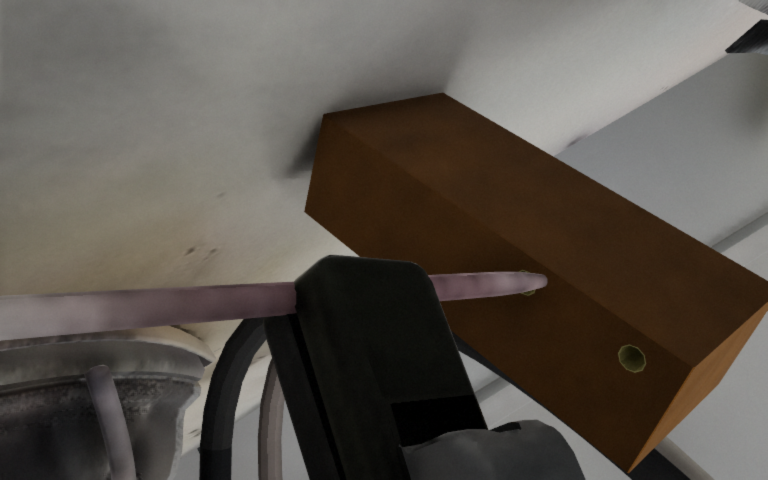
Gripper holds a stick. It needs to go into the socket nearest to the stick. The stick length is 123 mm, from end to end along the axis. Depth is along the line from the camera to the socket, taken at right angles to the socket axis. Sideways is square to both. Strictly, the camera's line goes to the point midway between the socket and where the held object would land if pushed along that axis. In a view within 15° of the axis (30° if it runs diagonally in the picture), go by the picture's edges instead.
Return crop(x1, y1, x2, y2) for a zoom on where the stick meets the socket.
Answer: crop(440, 180, 640, 380)
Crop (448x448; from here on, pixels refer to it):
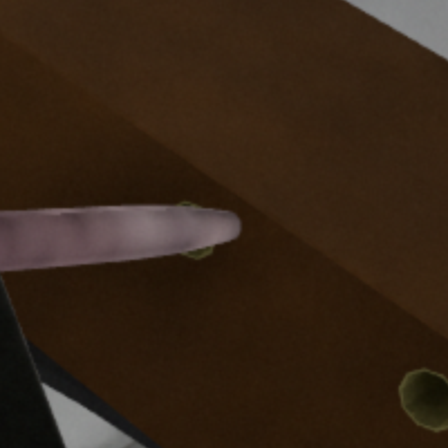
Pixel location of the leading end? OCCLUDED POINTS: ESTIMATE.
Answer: x=228, y=225
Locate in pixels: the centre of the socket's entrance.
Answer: x=191, y=230
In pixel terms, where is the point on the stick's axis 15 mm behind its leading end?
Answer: x=126, y=233
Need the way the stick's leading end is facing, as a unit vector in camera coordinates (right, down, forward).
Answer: [0.70, 0.00, 0.71]
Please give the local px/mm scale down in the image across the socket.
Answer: 11.0
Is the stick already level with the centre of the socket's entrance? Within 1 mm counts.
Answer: no
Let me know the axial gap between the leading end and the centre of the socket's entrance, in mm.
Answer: 3.6
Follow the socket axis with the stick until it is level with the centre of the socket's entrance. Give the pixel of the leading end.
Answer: x=250, y=214
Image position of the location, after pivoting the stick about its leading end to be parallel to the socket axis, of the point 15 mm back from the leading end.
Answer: x=125, y=279
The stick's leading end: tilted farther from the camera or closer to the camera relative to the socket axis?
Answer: farther
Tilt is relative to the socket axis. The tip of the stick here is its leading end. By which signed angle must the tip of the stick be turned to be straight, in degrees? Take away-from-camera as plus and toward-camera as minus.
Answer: -8°
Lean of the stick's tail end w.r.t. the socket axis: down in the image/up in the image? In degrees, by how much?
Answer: 13° up
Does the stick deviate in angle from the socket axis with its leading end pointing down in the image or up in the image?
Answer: down
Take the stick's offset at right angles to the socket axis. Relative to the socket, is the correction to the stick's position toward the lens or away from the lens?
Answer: Away from the lens
